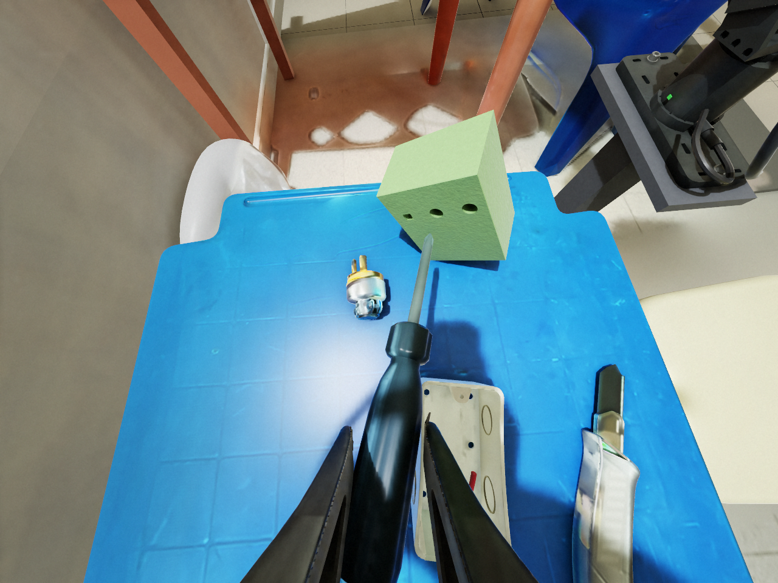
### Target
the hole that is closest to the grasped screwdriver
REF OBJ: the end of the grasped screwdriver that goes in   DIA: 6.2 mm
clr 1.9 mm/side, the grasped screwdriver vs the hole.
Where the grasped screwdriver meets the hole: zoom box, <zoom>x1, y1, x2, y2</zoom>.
<zoom>410, 180, 510, 280</zoom>
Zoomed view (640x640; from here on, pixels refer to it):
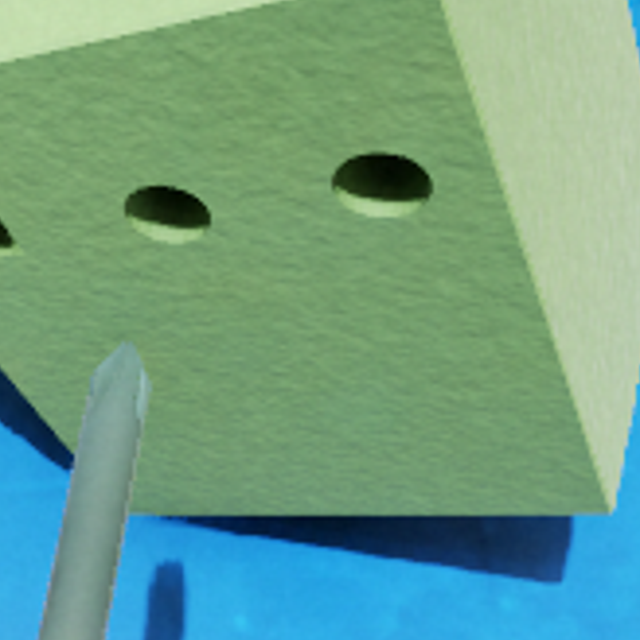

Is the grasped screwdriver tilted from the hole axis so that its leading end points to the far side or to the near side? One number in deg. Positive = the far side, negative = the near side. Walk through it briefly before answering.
If it were straight, the grasped screwdriver would be seen about 59° from end-on
It's seen about 45° from end-on
Its rear end leans 59 - 45 = 14° to the near side, so its leading end points to the far side
Answer: 14

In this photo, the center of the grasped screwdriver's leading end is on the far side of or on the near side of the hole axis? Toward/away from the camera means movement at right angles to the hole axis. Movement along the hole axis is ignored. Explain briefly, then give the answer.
Leading end at (128, 346), hole at (166, 214)
Gap along the axis ≈ 21.8 mm
Pushed straight in, it lands at (179, 175)
Its miss has a component of 41.7 px to the near side
Scale that way ≈ 5.81 px/mm
Offset = 41.7 / 5.81 = 7.2 mm
Answer: Near side

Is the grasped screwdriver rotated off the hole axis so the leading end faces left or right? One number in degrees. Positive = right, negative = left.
-4
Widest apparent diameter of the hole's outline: 89 px
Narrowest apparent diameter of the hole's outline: 55 px
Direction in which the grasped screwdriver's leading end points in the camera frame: [0.23, -0.84, 0.49]
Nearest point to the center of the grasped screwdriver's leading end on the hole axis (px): (117, 380)
